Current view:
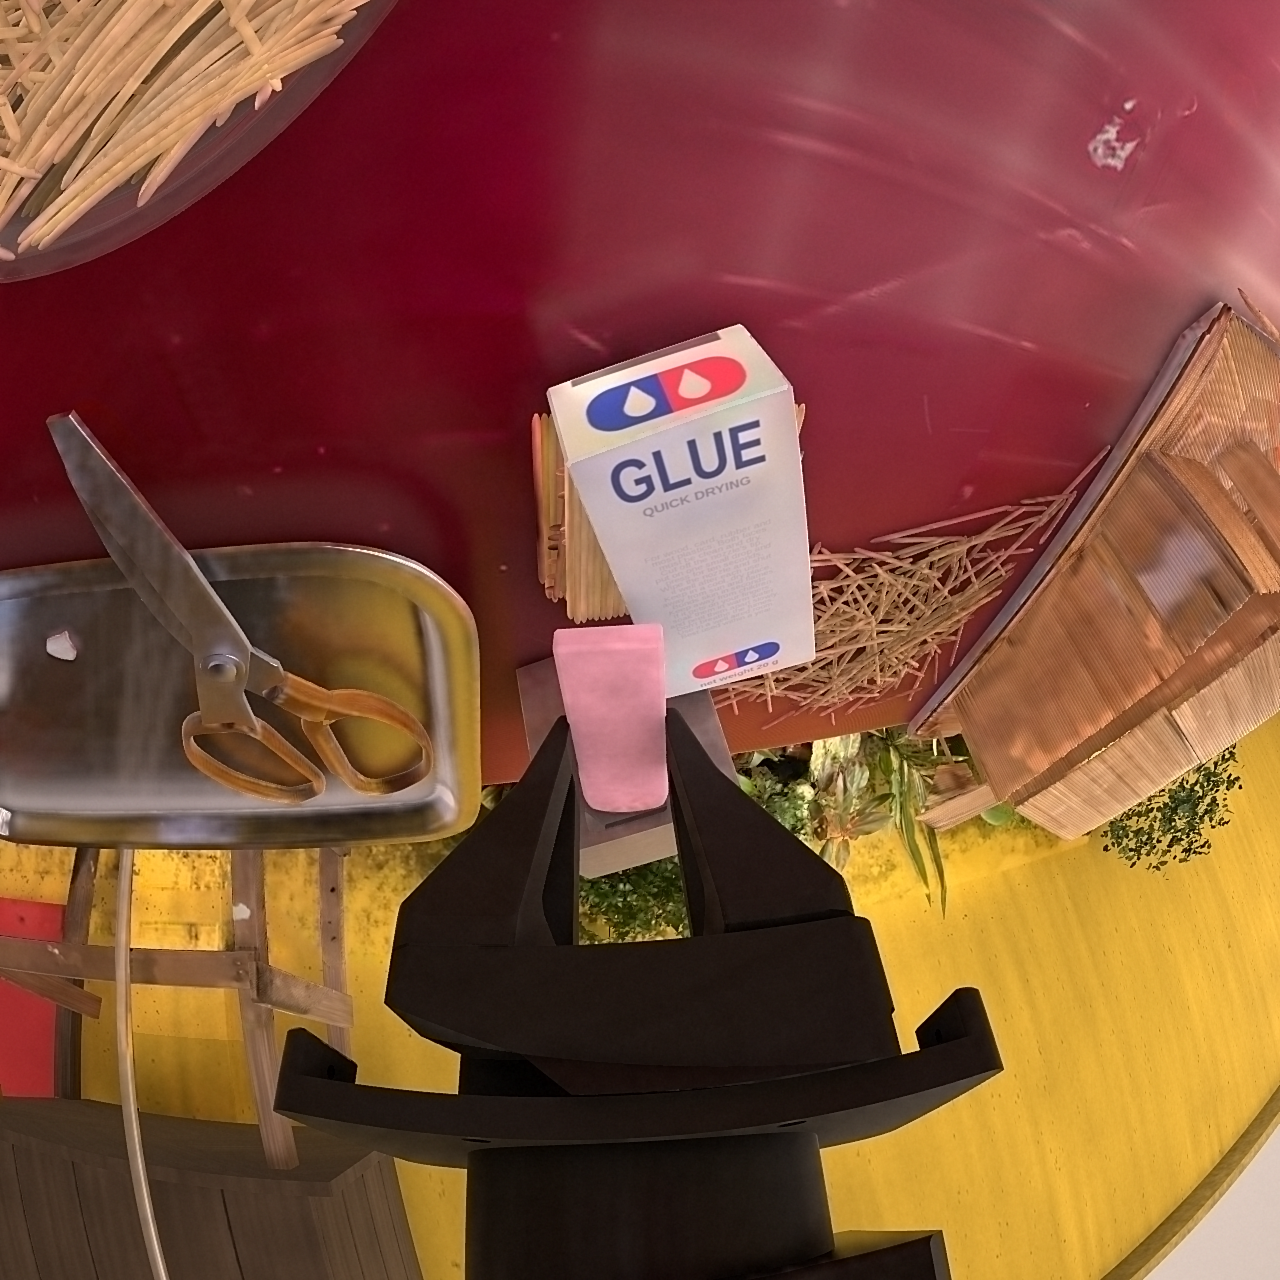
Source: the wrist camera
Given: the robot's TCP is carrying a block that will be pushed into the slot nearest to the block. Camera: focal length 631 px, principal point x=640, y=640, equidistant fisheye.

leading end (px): x=627, y=803
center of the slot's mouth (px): x=625, y=809
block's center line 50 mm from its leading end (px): x=613, y=687
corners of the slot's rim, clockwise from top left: x=583, y=808, x=661, y=784, x=668, y=810, x=589, y=833
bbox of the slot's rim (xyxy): [583, 784, 668, 833]
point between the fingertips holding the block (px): x=619, y=729
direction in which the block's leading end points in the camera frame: [0.05, 0.73, 0.68]
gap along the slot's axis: 4.2 mm
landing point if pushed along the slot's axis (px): x=631, y=807
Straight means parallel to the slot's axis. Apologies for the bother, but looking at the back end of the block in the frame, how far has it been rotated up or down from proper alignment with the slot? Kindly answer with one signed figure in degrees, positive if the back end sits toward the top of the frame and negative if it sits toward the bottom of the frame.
+17°
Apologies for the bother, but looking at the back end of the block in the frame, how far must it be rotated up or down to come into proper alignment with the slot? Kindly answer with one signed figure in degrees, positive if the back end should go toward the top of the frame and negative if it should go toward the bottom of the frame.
-17°
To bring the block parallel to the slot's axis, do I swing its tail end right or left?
left
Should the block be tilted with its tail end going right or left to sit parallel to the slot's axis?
left
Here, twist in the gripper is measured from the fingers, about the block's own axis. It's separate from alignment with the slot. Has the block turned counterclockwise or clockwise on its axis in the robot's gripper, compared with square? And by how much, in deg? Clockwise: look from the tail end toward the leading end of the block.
clockwise, 2°
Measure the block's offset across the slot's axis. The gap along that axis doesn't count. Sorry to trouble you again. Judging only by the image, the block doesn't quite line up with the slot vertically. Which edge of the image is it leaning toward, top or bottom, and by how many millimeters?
Top, 0.6 mm
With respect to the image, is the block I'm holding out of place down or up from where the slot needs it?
up
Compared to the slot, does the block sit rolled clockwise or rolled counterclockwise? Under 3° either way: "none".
clockwise
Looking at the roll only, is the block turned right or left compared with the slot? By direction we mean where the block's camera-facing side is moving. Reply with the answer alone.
left
